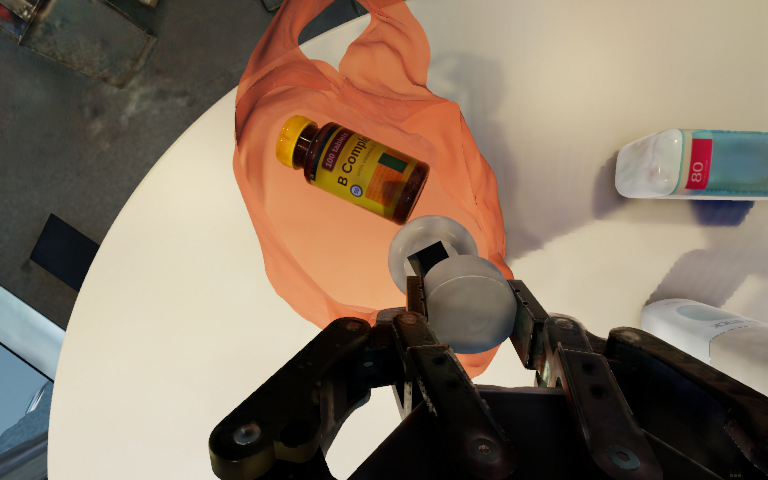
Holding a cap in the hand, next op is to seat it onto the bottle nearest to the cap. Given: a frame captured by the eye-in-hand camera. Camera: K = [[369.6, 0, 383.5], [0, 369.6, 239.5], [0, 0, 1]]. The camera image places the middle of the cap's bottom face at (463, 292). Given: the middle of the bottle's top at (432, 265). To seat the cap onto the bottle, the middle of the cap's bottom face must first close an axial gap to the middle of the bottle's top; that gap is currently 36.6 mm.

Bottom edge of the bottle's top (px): (431, 293)
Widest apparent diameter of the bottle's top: 57 px
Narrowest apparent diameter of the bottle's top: 55 px
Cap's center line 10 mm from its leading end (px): (466, 304)
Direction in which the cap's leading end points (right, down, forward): [0.05, -0.43, 0.90]
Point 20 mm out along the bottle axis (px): (431, 270)
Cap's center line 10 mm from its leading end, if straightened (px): (464, 296)
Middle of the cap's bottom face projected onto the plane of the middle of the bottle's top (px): (458, 278)
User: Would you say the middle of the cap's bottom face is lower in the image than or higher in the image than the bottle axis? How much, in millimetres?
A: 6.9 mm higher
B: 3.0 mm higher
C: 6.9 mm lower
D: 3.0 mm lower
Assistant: C
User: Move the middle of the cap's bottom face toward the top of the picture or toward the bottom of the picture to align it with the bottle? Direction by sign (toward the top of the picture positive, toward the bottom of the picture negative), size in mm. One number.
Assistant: 6.9
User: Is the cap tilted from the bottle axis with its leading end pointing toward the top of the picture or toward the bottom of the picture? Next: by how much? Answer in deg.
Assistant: 22 degrees up
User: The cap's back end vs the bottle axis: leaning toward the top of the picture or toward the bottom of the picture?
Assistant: Down
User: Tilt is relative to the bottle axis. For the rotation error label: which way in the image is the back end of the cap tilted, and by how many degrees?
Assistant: Right, 4°
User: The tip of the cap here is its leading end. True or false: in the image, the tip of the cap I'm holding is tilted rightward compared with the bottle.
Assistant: False
